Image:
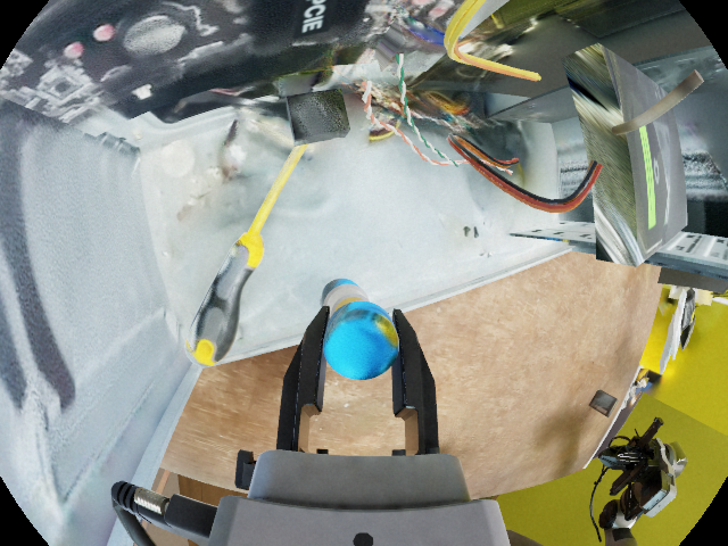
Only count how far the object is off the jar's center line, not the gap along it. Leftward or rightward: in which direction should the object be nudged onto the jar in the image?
Rightward
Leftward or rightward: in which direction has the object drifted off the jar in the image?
Leftward
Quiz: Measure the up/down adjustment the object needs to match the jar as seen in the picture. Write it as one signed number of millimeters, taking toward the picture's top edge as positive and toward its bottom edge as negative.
-2.7 mm
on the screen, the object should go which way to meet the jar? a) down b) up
a
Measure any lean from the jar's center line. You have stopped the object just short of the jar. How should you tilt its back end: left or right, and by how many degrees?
Right, 14°
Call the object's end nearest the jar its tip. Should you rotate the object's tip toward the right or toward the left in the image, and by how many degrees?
Toward the left, 14°
